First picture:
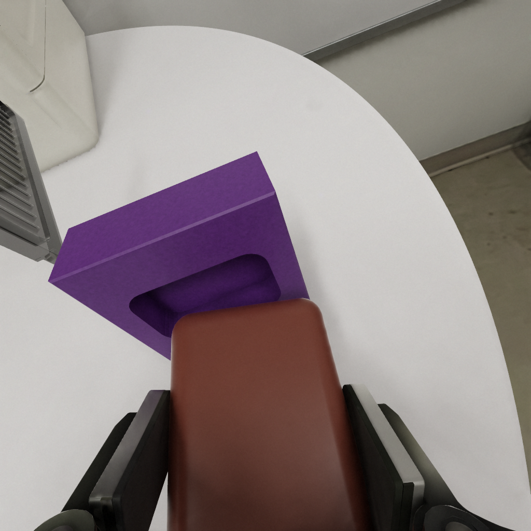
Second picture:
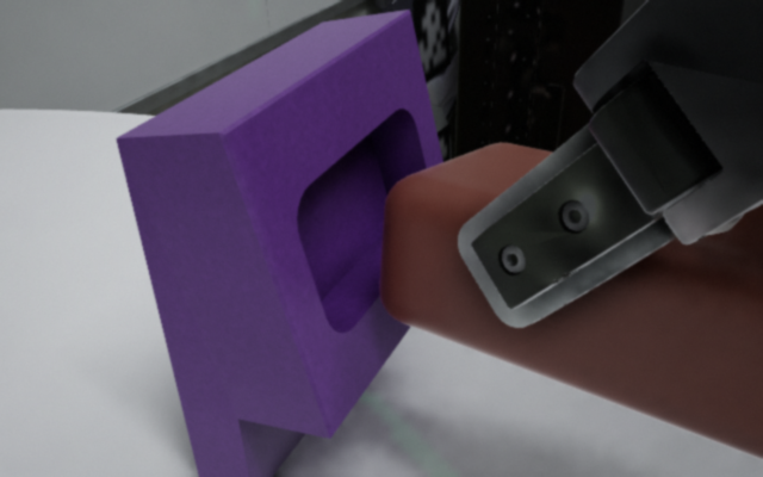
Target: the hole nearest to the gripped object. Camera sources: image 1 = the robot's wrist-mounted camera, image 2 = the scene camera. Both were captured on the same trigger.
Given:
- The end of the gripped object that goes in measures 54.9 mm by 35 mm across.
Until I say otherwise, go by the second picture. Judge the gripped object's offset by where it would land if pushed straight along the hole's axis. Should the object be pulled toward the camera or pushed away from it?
pulled

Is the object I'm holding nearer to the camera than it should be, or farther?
It's farther than it should be.

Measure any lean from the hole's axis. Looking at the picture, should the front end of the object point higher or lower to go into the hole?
lower

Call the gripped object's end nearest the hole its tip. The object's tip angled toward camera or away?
away

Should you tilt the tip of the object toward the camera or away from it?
toward

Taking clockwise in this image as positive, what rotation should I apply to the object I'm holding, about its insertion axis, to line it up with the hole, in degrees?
-14°

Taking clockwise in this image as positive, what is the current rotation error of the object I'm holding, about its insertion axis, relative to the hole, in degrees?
+14°

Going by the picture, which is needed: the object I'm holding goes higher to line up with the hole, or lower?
higher

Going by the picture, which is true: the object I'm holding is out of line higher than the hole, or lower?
lower
